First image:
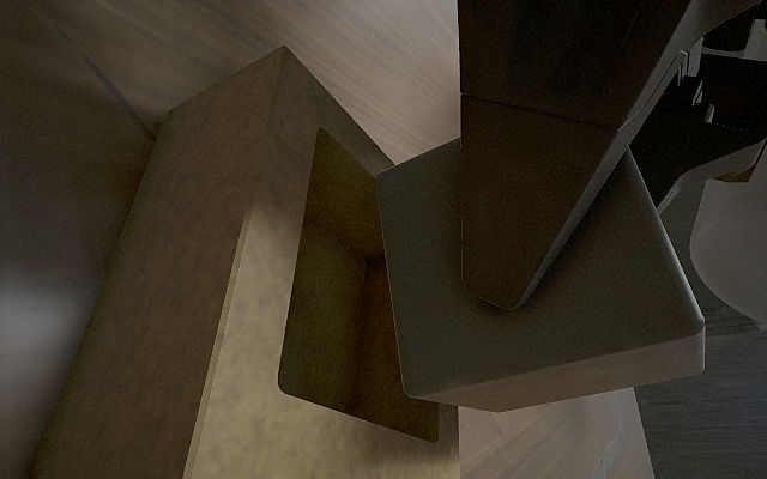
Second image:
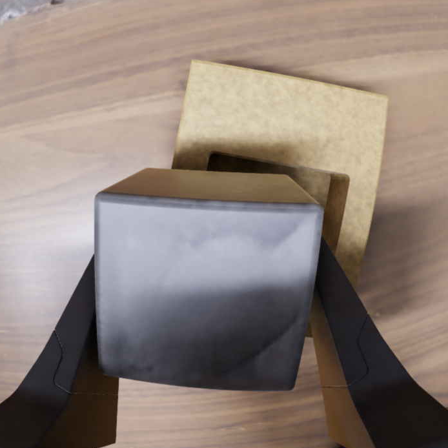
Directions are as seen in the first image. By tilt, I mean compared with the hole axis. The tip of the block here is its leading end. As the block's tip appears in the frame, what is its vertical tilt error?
Tip tilted down

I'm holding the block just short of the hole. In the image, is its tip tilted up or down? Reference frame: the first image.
Down

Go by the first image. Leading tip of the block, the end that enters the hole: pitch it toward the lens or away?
Away

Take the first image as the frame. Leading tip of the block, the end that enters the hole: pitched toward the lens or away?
Toward the lens

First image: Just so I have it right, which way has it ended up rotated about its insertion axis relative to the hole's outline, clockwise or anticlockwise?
Anticlockwise

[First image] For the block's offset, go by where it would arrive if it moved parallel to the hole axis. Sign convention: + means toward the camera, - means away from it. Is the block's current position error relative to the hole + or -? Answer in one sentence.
The error is -.

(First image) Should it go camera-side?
Yes.

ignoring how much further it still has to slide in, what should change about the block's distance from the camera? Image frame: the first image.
make it closer

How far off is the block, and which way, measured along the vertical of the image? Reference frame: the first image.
4.8 mm toward the bottom

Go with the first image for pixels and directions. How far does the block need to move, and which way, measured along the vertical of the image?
4.8 mm toward the top
